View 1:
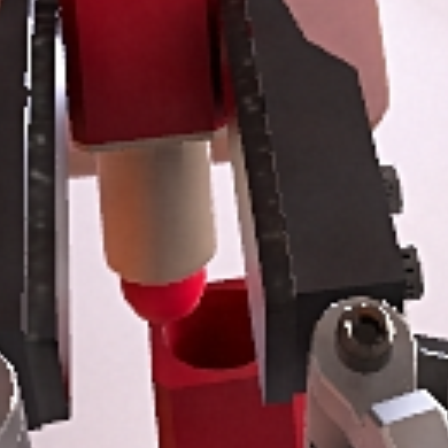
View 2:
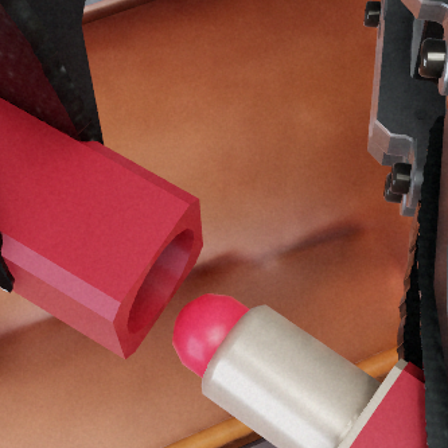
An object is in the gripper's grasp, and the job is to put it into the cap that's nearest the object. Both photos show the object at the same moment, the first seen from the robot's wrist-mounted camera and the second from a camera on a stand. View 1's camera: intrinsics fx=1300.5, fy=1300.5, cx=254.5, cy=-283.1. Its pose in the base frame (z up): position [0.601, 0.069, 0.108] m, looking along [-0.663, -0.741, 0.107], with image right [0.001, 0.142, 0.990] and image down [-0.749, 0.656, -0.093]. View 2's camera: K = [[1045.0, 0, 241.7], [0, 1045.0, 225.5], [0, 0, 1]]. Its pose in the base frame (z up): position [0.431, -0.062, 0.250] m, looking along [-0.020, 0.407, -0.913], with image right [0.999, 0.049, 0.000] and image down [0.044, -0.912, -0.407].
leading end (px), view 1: (166, 312)
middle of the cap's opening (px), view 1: (223, 327)
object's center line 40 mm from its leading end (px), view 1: (144, 38)
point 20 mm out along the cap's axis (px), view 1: (212, 200)
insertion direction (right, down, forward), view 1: [0.07, 0.97, 0.22]
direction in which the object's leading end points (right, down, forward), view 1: [0.06, 0.99, 0.15]
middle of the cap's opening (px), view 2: (161, 281)
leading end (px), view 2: (182, 313)
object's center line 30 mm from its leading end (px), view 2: (356, 435)
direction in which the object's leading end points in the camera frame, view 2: [-0.81, -0.53, 0.25]
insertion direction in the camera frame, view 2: [-0.85, -0.48, 0.21]
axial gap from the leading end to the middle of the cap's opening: 3.3 mm
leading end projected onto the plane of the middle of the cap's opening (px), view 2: (163, 302)
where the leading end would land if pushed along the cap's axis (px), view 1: (168, 333)
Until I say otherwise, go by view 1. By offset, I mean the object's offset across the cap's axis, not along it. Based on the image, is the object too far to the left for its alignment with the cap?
Yes
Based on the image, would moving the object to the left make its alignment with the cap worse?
Yes
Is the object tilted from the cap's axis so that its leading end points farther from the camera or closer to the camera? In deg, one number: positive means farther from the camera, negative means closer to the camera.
-4.5
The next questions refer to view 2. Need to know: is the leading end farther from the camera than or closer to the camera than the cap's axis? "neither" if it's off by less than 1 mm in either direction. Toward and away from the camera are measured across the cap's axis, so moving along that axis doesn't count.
farther
